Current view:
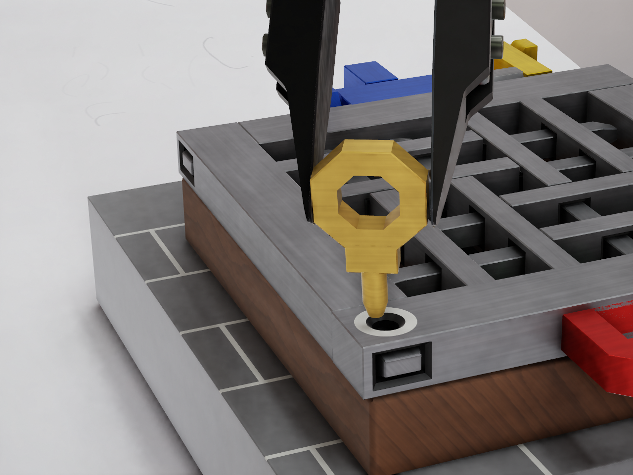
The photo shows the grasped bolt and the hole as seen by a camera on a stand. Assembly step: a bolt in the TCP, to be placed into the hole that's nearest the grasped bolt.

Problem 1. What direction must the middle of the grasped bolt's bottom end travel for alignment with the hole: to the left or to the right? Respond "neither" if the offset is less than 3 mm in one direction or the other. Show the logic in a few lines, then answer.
Bottom at [376, 314], hole at [385, 321]
Gap along the axis ≈ 3.3 mm
Pushed straight in, it lands at [376, 326]
Its miss has a component of 9.5 px to the left
Scale that way ≈ 4.22 px/mm
Offset = 9.5 / 4.22 = 2.3 mm
=> neither
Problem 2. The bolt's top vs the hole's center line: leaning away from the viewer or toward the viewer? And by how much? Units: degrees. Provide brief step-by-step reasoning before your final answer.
Bottom at [376, 314]
30 mm back along its center line: [370, 205]
If it were straight, that would be at [374, 197]
The difference has a component of 6.9 px toward the viewer
At about 1.76 px/mm, that's 6.9 / 1.76 = 3.9 mm
Its top leans asin(3.9 / 30) = 7° that way, so its bottom points away from the viewer
=> Toward, 7°
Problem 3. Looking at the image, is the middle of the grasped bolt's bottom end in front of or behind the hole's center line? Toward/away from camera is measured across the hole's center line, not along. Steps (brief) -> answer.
Bottom at [376, 314], hole at [385, 321]
Gap along the axis ≈ 3.3 mm
Pushed straight in, it lands at [376, 326]
Its miss has a component of 5.2 px toward the viewer
Scale that way ≈ 1.97 px/mm
Offset = 5.2 / 1.97 = 2.6 mm
=> In front
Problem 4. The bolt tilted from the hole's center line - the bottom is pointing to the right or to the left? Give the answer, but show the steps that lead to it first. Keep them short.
Bottom at [376, 314]
30 mm back along its center line: [370, 205]
If it were straight, that would be at [374, 197]
The difference has a component of 4.2 px to the left
At about 4.41 px/mm, that's 4.2 / 4.41 = 1.0 mm
Its top leans asin(1.0 / 30) = 2° that way, so its bottom points to the right
=> Right
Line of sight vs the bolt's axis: 55°
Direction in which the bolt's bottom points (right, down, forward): [0.06, 0.84, 0.53]
